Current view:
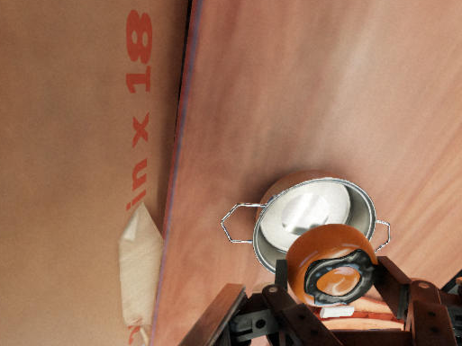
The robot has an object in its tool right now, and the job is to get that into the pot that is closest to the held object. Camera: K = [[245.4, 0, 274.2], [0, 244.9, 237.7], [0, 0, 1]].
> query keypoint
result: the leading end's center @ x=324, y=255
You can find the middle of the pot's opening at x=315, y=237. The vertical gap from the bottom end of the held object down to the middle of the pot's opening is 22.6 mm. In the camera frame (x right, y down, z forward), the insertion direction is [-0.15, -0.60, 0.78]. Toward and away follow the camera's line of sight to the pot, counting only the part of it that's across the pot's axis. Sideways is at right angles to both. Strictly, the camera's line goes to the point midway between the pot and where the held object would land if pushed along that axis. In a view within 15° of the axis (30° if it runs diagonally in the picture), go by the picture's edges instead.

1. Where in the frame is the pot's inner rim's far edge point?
x=332, y=273
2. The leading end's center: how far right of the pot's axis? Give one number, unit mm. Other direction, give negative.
0.4
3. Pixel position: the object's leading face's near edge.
x=311, y=227
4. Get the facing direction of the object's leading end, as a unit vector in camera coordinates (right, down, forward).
[-0.15, -0.60, 0.79]
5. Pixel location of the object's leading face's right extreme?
x=362, y=238
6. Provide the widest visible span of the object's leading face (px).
82 px
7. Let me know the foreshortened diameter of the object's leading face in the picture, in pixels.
57 px
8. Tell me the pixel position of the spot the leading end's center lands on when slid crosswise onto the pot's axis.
x=324, y=256
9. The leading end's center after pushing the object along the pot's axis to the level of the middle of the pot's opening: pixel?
x=315, y=236
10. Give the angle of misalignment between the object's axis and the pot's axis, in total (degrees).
1°
